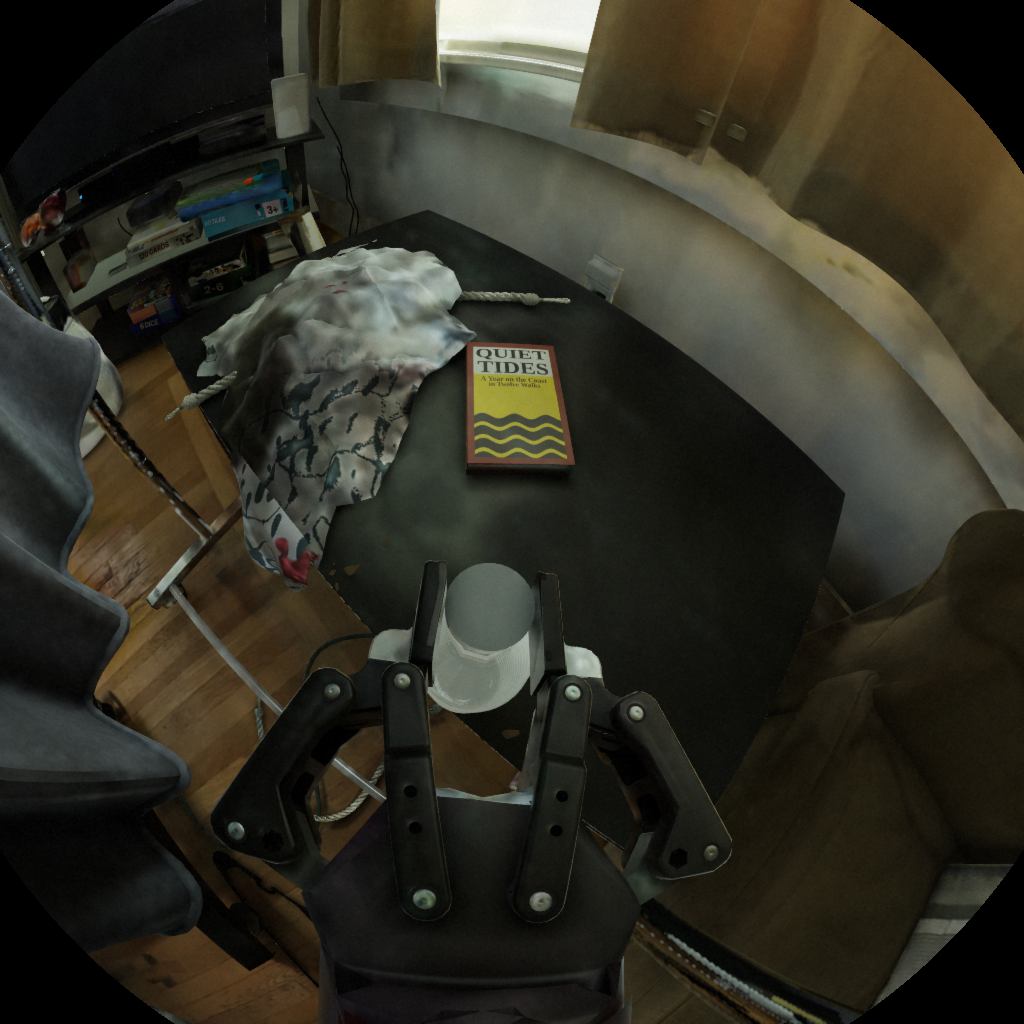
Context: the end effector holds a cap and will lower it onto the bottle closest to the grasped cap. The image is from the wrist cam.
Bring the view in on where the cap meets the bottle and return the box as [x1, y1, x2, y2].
[400, 540, 560, 700]
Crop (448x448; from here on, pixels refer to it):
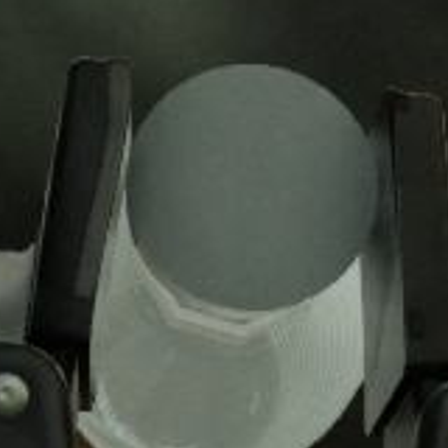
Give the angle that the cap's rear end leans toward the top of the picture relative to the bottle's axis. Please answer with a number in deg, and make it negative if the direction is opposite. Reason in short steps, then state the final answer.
Lower end at [244, 203]
10 mm back along its center line: [251, 188]
If it were straight, that would be at [251, 182]
The difference has a component of 5.5 px toward the bottom of the picture
At about 8.15 px/mm, that's 5.5 / 8.15 = 0.7 mm
Its rear end leans asin(0.7 / 10) = 4° that way, so its lower end points toward the top of the picture
Final answer: -4
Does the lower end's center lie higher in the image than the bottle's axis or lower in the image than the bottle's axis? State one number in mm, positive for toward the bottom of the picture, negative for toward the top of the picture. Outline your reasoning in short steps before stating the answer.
Lower end at [244, 203], bottle at [232, 242]
Gap along the axis ≈ 3.8 mm
Pushed straight on, it lands at [241, 210]
Its miss has a component of 32.7 px toward the top of the picture
Scale that way ≈ 7.53 px/mm
Offset = 32.7 / 7.53 = 4.3 mm
Final answer: -4.3
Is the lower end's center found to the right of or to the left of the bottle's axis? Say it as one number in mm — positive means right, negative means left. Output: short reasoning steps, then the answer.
Lower end at [244, 203], bottle at [232, 242]
Gap along the axis ≈ 3.8 mm
Pushed straight on, it lands at [241, 210]
Its miss has a component of 8.3 px right
Scale that way ≈ 7.79 px/mm
Offset = 8.3 / 7.79 = 1.1 mm
Final answer: 1.1
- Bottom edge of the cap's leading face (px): [241, 319]
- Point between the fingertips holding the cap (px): [254, 114]
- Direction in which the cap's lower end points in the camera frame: [-0.14, 0.40, 0.91]
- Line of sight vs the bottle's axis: 13 degrees
